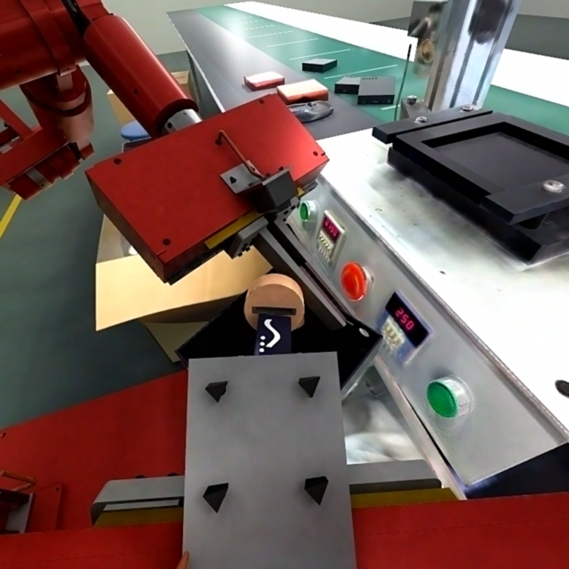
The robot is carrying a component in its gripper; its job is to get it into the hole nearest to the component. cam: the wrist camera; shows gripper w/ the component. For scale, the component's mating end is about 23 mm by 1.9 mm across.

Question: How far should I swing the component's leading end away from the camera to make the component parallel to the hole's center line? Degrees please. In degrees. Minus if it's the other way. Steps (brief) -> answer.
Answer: Leading end at (274, 315)
30 mm back along its center line: (273, 349)
If it were straight, that would be at (273, 341)
The difference has a component of 9.0 px farther from the camera
At about 1.32 px/mm, that's 9.0 / 1.32 = 6.8 mm
Its tail end leans asin(6.8 / 30) = 13° that way, so its leading end points closer to the camera
So: 13
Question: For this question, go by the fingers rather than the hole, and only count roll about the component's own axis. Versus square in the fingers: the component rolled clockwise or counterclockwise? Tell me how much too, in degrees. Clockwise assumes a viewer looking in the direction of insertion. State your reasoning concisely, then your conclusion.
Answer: Across its leading end, its midline runs from (258, 314) to (291, 317)
Square in the fingers, that would run from (258, 315) to (291, 315)
So it's rolled about 7° clockwise
So: clockwise, 7 deg
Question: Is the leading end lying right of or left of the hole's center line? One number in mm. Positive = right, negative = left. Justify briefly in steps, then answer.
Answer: Leading end at (274, 315), hole at (274, 310)
Gap along the axis ≈ 3.7 mm
Pushed straight in, it lands at (275, 313)
Its miss has a component of 1.2 px right
Scale that way ≈ 1.4 px/mm
Offset = 1.2 / 1.4 = 0.9 mm
So: 0.9
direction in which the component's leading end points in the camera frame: [0.01, -0.62, 0.78]
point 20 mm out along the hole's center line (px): (272, 326)
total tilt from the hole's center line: 13 deg
